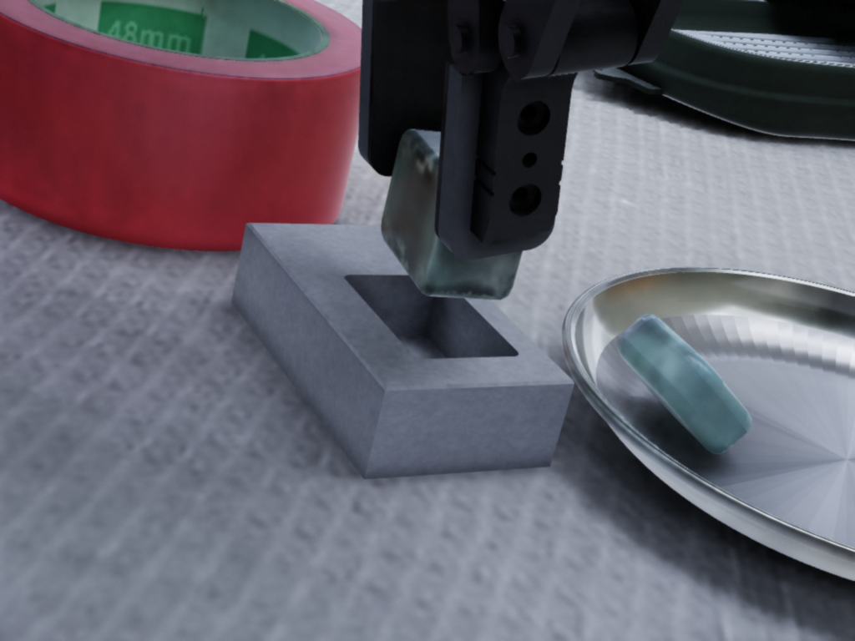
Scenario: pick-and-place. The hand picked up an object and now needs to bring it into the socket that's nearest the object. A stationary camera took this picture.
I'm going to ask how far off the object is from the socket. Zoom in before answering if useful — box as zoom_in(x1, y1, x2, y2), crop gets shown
zoom_in(250, 110, 600, 460)
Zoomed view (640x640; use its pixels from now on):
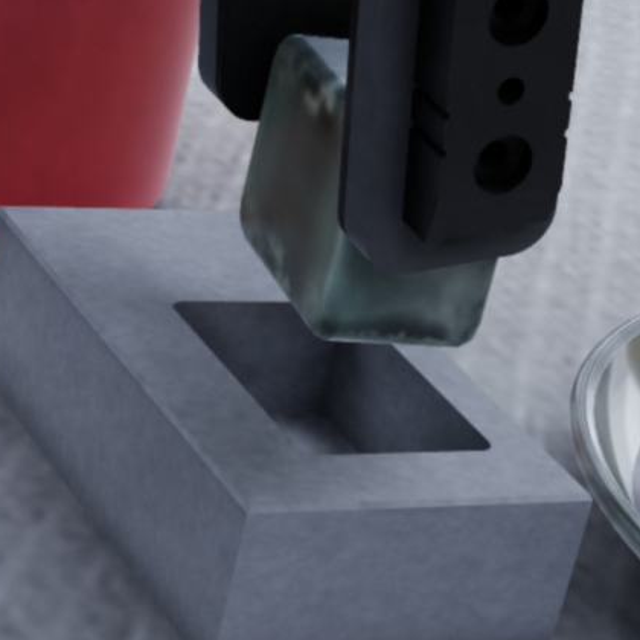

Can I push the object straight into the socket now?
No. Roll the object 6.7° counterclockwise, as seen from its top. Then push it straight in.

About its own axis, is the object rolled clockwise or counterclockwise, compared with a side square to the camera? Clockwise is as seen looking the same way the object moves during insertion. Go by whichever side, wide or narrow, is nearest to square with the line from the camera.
counterclockwise
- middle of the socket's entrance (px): (328, 373)
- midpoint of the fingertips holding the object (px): (371, 114)
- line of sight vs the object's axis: 67.2°
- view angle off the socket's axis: 66.0°
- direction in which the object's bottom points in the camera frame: [-0.22, 0.88, 0.42]

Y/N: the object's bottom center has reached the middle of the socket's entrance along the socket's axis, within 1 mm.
no
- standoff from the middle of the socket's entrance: 10.3 mm
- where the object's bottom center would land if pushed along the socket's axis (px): (328, 375)
